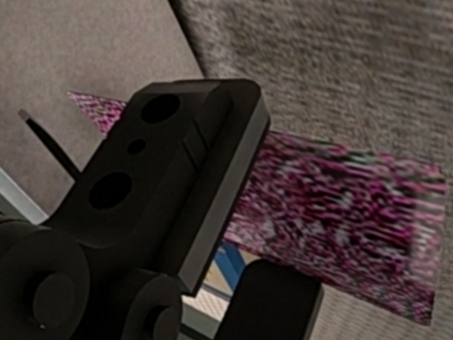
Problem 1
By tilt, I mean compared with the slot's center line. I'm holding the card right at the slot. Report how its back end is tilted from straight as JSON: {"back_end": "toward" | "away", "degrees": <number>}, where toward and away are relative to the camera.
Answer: {"back_end": "toward", "degrees": 4}

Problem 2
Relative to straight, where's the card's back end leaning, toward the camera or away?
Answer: It's leaning toward the camera.

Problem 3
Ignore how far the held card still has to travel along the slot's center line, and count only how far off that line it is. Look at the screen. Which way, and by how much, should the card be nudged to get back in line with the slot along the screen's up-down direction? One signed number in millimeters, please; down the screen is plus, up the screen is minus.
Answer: +10.1 mm
